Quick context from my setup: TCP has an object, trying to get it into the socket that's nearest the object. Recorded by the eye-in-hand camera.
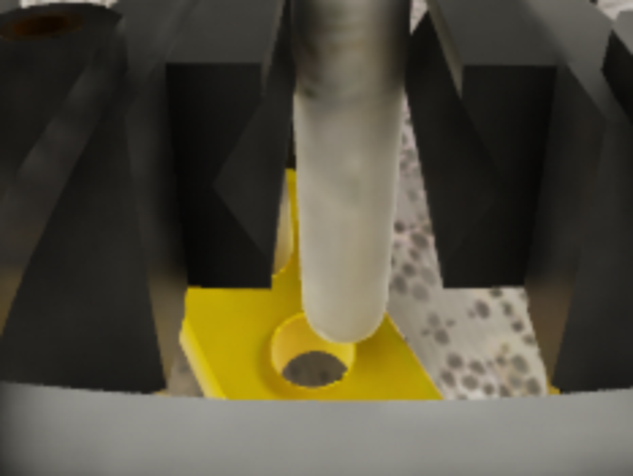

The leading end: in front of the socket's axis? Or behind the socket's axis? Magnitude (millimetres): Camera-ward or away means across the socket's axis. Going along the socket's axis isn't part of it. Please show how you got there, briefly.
Leading end at [344, 321], socket at [312, 350]
Gap along the axis ≈ 4.9 mm
Pushed straight in, it lands at [344, 332]
Its miss has a component of 16.0 px away from the viewer
Scale that way ≈ 4.53 px/mm
Offset = 16.0 / 4.53 = 3.5 mm
=> behind, 3.5 mm
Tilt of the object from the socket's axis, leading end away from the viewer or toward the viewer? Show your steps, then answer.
Leading end at [344, 321]
50 mm back along its center line: [349, 106]
If it were straight, that would be at [344, 157]
The difference has a component of 56.6 px away from the viewer
At about 5.2 px/mm, that's 56.6 / 5.2 = 10.9 mm
Its tail end leans asin(10.9 / 50) = 13° that way, so its leading end points toward the viewer
=> toward
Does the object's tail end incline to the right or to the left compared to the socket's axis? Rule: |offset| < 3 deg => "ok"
ok
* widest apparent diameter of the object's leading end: 69 px
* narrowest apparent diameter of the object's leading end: 52 px
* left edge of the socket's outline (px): [271, 351]
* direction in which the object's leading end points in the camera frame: [-0.02, 0.82, 0.58]
